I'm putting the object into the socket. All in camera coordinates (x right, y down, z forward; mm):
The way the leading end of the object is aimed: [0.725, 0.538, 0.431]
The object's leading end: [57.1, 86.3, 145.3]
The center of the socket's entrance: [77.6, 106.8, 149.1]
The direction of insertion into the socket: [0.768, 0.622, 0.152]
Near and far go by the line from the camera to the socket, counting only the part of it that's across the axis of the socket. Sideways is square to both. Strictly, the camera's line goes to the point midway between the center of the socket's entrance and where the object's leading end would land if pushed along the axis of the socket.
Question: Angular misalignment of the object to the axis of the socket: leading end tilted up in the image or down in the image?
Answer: Up

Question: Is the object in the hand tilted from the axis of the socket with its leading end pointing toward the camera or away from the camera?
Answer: Away

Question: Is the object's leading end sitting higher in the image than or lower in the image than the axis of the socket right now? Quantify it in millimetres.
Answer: Higher, 3 mm
